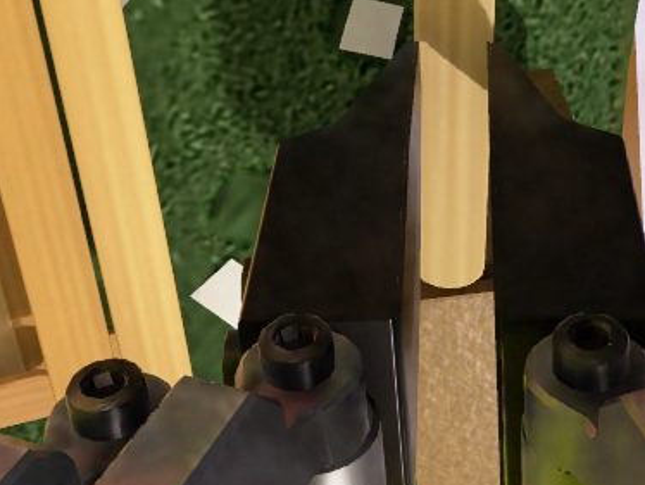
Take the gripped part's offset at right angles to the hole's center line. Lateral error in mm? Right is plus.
-2.7 mm
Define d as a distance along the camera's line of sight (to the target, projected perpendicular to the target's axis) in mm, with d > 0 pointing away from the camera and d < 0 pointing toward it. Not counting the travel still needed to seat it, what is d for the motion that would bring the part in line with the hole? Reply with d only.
4.7
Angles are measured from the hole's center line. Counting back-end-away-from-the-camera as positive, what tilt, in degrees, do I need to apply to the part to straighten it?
2 degrees
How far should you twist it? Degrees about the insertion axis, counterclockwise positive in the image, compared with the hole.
+9
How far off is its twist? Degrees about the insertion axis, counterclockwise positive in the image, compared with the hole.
-9
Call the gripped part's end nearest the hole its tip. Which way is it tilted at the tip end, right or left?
left
